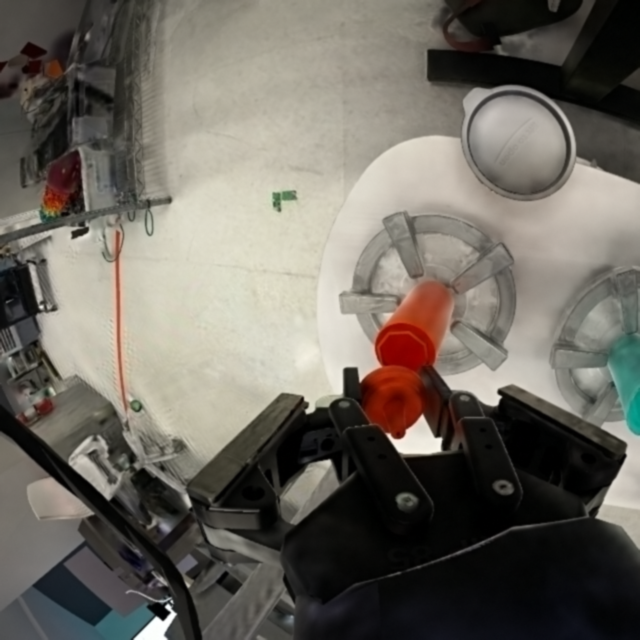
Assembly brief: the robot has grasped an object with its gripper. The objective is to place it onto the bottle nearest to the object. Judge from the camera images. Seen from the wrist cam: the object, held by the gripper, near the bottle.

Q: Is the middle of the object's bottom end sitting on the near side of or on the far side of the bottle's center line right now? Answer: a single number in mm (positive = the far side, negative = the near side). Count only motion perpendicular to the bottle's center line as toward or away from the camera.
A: 11.0
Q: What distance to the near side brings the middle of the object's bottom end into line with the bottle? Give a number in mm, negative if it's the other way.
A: 11.0
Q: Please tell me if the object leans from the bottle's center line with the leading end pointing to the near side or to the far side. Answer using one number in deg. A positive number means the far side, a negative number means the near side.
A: 17
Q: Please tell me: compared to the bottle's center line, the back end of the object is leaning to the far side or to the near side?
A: Near side
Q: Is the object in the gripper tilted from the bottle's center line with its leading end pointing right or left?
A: Left
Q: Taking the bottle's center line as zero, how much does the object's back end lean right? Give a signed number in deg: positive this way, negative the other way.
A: 20
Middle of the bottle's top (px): [402, 355]
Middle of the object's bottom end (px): [390, 397]
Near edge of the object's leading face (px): [403, 365]
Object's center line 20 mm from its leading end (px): [397, 418]
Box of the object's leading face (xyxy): [355, 364, 424, 426]
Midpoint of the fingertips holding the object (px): [386, 382]
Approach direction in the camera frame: [0.46, -0.37, 0.81]
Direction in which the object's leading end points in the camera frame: [0.05, -0.26, 0.96]
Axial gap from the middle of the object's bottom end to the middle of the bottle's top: 22.5 mm
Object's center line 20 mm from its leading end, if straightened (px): [377, 422]
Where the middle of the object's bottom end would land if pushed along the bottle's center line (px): [402, 374]
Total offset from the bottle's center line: 11.9 mm
